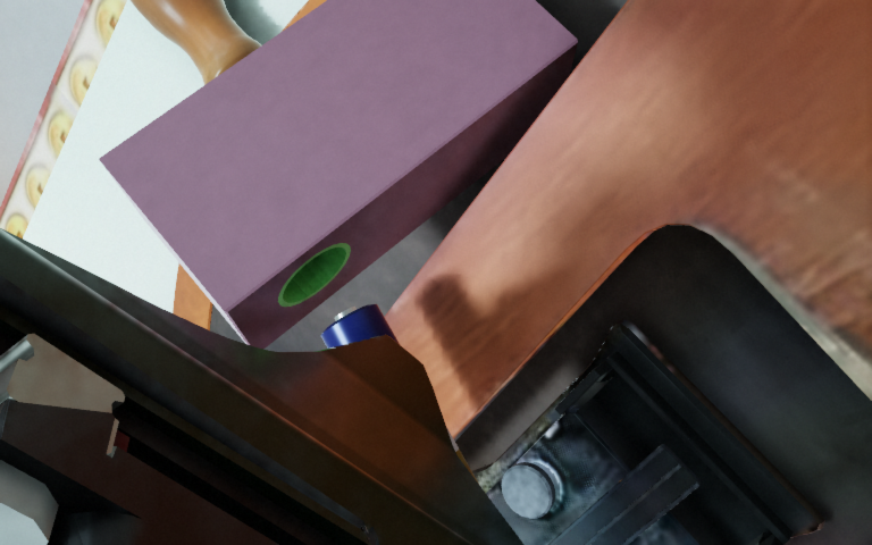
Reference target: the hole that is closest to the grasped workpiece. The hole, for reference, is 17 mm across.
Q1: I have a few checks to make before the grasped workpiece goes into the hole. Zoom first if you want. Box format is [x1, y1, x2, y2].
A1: [250, 230, 390, 370]
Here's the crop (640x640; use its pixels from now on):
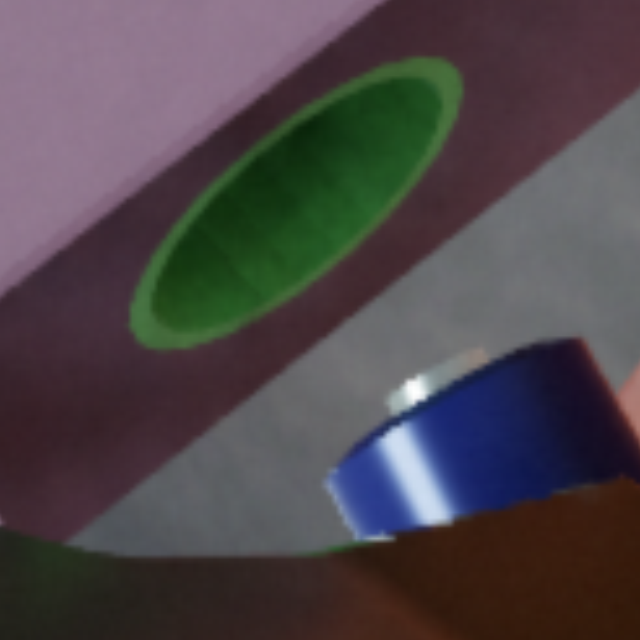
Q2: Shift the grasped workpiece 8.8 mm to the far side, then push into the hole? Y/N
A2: No. That move goes the wrong way. Swing the grasped workpiece's tail end 12 degrees right and 11 degrees to the near side, pivoting on its leading end. Move the grasped workpiece 8.8 mm to the near side. Then slide it straight in.
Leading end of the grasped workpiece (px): [434, 374]
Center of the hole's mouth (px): [299, 205]
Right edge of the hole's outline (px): [438, 86]
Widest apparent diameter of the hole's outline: 367 px
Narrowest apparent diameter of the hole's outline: 126 px
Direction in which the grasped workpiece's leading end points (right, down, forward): [-0.50, -0.86, 0.09]
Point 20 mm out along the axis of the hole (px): [572, 518]
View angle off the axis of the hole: 70 degrees
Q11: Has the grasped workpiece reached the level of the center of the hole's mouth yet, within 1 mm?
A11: No
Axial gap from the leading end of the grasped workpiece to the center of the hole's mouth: 7.9 mm
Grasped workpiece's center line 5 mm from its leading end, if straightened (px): [499, 449]
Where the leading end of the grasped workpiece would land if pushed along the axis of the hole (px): [332, 258]
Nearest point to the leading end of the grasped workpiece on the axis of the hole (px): [404, 326]
